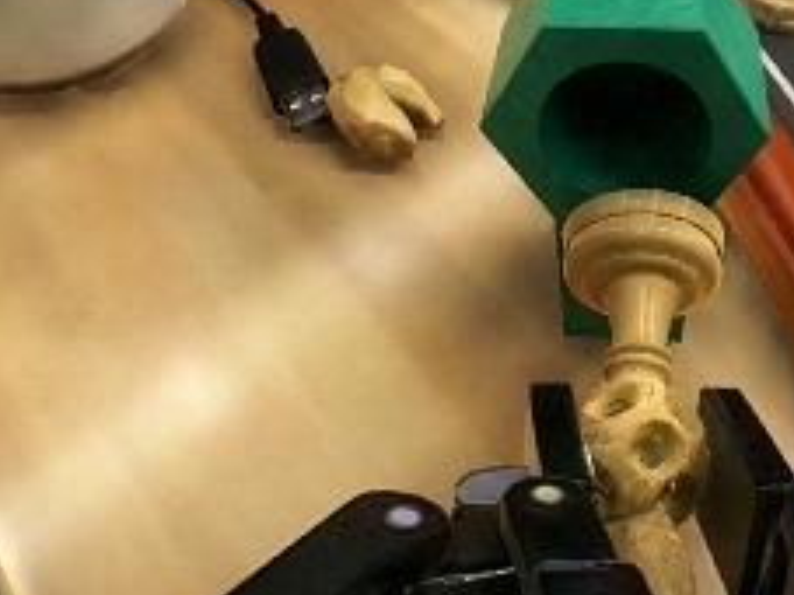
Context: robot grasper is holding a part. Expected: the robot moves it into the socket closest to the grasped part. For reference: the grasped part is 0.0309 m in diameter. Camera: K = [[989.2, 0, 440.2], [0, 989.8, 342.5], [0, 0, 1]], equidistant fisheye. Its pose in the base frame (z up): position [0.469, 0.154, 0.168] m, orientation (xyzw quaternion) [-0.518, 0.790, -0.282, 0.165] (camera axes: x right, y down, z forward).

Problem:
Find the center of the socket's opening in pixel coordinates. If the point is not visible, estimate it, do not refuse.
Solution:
(624, 134)

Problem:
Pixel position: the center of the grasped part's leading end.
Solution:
(642, 238)

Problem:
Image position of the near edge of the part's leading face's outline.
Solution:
(646, 189)

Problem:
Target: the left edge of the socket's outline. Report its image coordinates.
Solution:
(535, 130)

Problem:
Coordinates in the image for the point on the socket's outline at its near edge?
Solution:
(626, 61)

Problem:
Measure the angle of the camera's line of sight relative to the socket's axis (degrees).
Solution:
39 deg

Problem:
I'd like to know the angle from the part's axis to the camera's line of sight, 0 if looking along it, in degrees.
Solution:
56 deg

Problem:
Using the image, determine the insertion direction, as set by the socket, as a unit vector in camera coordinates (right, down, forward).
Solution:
[0.17, -0.77, 0.61]

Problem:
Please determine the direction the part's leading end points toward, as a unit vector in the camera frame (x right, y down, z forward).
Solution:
[0.12, -0.88, 0.46]

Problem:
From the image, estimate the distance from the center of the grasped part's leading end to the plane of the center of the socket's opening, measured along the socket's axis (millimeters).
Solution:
3.7 mm

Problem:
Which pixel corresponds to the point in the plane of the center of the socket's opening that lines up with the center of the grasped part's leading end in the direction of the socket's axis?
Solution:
(643, 224)

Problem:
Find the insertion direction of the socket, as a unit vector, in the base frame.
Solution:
[0.83, -0.56, 0.00]

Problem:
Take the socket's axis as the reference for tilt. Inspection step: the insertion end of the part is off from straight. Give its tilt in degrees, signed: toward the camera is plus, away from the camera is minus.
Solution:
11°

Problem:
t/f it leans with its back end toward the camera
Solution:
false

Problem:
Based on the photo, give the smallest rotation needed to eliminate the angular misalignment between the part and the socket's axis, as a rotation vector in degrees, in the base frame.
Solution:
[6, 9, -3]

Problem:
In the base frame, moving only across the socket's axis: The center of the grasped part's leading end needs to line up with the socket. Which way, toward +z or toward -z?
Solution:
+z

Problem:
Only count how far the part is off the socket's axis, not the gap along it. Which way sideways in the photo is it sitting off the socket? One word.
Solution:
right

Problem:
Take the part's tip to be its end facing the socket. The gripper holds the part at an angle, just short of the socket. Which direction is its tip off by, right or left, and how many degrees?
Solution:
Left, 2 degrees

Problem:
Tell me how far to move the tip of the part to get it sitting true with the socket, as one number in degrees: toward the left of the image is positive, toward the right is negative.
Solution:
-2°

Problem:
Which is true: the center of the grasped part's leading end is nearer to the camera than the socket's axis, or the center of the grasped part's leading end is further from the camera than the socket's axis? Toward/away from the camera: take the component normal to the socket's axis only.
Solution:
further

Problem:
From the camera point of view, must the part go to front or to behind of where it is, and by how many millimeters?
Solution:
To front, 21.9 mm

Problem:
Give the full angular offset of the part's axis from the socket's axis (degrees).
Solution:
11 deg
